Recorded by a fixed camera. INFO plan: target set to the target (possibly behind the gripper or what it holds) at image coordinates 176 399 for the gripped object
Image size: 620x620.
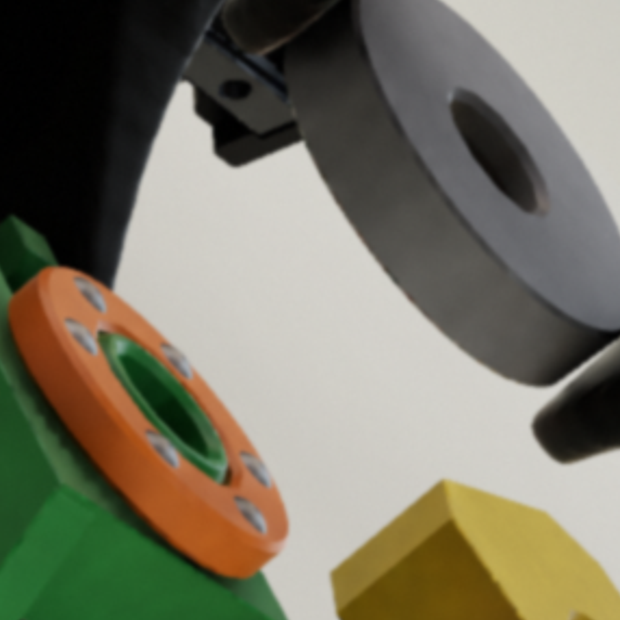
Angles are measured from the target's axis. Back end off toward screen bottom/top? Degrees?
Toward screen bottom, 4°
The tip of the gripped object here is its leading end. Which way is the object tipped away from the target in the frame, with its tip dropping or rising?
rising
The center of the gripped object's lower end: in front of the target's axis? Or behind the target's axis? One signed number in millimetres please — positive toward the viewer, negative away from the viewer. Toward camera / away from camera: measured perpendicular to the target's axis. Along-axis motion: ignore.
1.4
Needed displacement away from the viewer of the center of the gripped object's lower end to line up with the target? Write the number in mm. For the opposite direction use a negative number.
1.4
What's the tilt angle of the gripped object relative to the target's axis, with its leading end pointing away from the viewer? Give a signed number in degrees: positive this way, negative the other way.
8
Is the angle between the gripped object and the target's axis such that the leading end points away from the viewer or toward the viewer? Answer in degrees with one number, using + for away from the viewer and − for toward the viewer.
8
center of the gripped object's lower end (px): (424, 207)
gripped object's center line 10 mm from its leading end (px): (496, 154)
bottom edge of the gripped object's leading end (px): (556, 383)
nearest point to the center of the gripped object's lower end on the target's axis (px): (416, 194)
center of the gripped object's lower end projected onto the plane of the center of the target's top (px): (183, 412)
